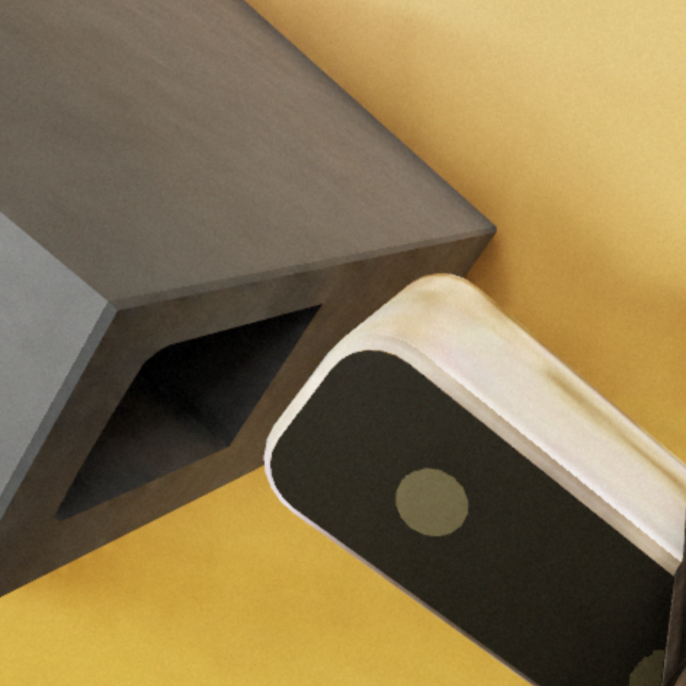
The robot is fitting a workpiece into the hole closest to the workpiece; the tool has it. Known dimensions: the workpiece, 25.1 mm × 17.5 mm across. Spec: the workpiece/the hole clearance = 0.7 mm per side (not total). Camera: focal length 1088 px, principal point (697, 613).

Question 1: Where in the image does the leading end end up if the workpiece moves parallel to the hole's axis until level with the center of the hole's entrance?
(269, 293)
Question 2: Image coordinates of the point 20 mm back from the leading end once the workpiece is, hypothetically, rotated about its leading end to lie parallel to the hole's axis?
(525, 511)
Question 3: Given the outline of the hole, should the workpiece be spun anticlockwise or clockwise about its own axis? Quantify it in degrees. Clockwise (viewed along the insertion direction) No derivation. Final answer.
3 degrees anticlockwise
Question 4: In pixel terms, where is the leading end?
(341, 354)
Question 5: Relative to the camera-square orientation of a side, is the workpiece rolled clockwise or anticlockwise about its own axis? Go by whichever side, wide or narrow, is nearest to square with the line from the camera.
Anticlockwise
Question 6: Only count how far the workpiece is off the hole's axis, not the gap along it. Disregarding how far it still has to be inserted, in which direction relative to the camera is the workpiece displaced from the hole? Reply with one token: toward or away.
toward
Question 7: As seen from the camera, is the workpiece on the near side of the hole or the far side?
near
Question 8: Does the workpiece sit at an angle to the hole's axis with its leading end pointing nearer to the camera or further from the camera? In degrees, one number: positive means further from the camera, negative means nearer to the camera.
-10
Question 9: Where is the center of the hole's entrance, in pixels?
(196, 406)
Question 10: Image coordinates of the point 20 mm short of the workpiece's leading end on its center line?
(530, 503)
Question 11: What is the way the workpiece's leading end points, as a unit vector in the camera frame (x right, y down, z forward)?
[-0.74, -0.59, -0.31]
